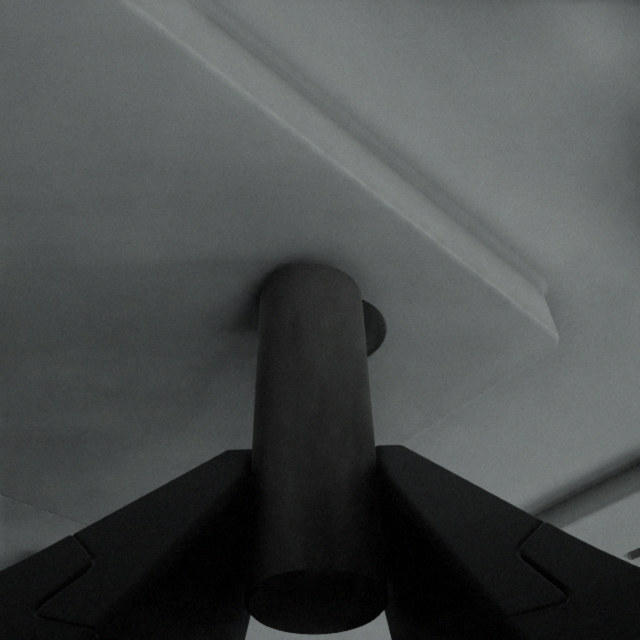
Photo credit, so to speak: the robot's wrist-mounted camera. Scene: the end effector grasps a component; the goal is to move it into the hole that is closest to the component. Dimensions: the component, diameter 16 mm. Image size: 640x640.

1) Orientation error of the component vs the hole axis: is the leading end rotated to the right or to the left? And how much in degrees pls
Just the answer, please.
Right, 1°
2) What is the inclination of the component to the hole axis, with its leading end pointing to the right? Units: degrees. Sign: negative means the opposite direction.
1
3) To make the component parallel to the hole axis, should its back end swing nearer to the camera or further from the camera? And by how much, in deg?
0°
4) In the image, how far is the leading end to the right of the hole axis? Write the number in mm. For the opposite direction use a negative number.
-4
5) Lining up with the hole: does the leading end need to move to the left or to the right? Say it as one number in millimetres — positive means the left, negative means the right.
-4
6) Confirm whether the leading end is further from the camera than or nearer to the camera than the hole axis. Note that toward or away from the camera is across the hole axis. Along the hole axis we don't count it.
Nearer
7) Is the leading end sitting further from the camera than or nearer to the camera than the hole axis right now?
Nearer
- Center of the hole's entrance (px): (335, 333)
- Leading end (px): (311, 300)
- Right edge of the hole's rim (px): (386, 330)
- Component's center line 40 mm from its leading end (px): (315, 530)
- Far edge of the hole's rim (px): (337, 366)
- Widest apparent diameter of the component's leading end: 102 px
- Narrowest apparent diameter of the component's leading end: 74 px
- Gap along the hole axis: 2 mm
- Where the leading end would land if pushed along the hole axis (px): (310, 293)
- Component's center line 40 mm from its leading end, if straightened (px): (321, 529)
